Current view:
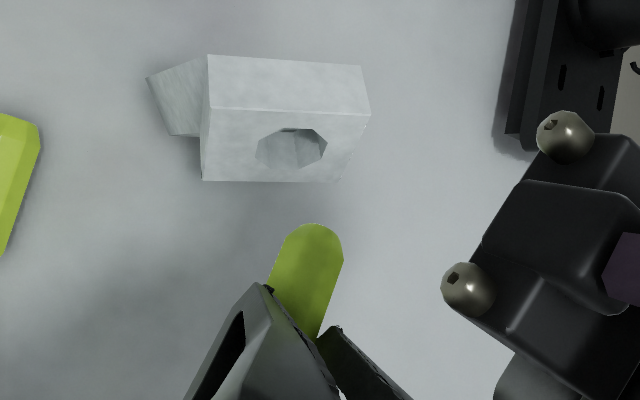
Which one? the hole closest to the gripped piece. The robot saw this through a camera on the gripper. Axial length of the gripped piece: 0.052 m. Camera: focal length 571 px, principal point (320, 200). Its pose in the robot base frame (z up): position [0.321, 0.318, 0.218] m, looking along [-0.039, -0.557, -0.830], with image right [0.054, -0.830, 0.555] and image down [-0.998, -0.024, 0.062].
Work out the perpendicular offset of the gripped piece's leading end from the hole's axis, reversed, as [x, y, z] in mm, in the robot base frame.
[-0.4, 5.1, -2.0]
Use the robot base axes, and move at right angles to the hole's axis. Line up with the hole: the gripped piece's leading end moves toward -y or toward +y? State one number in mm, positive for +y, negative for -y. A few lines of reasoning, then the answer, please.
Move to the right ≈ -5.3 mm, along [0.19, -0.83, 0.52]
Move away from the viewer ≈ -1.2 mm, along [-0.53, -0.54, -0.66]
y: -5.3 × -0.83 + -1.2 × -0.54 = 5.0 mm
Final answer: 5.0
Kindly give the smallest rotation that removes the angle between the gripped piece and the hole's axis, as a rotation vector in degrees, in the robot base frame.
[15, 11, 20]
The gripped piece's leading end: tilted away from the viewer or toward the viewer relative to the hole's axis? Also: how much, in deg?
Away, 5°
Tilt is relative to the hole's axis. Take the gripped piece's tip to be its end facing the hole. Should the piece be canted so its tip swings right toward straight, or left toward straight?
Left
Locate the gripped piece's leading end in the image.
(319, 234)
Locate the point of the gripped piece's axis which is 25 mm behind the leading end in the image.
(291, 306)
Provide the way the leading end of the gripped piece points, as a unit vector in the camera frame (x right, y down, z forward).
[0.32, -0.79, 0.52]
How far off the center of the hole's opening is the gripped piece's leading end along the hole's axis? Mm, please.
32.1 mm
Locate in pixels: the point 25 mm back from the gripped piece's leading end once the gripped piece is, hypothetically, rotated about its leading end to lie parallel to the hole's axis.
(331, 312)
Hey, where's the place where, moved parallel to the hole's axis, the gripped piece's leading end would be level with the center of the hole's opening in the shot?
(307, 149)
